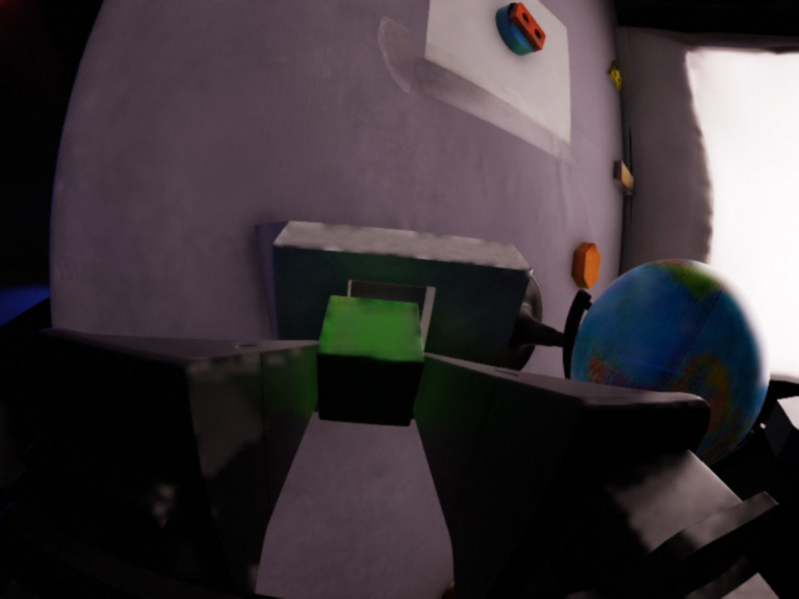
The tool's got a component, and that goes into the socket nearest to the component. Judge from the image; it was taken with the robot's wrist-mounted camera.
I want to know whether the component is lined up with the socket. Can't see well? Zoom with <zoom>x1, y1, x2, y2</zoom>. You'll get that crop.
<zoom>270, 260, 480, 470</zoom>
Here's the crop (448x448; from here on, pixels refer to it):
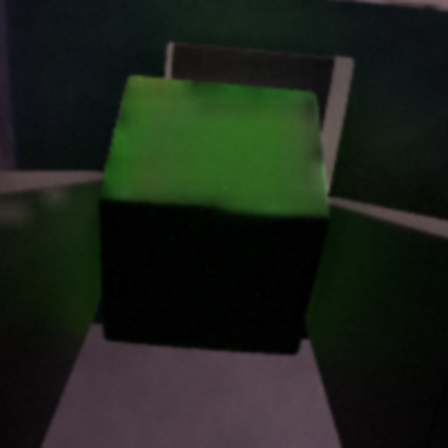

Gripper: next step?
Swing the component's back end 2° towards the camera, pivoting on its leading end. Move the component 5.6 mm right and 2.3 mm towards the camera. Then guide it straight in.

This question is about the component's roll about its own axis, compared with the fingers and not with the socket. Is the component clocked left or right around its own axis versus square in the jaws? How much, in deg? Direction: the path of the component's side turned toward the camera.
2° left
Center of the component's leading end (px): (215, 155)
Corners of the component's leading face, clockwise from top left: (127, 72), (316, 89), (291, 227), (126, 213)
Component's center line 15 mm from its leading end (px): (210, 222)
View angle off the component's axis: 38°
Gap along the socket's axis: 4.6 mm
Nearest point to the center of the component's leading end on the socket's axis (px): (252, 144)
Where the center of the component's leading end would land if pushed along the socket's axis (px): (216, 138)
